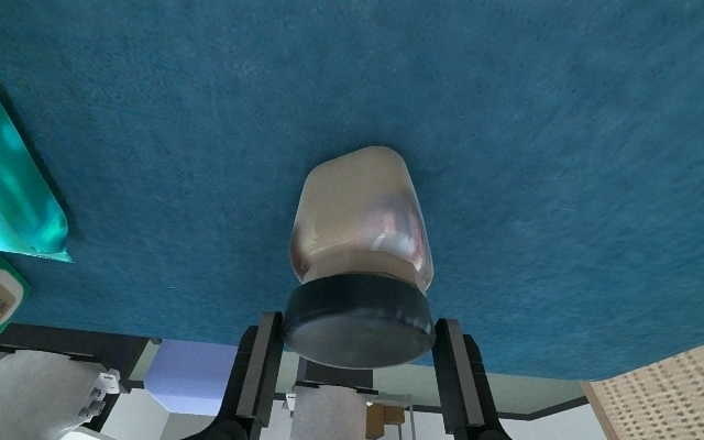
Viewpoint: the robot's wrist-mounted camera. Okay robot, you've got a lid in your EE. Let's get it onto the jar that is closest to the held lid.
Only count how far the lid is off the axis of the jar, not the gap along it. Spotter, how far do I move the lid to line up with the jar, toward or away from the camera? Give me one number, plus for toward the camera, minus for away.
-5.3 mm

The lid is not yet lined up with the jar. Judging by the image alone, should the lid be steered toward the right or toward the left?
Toward the right
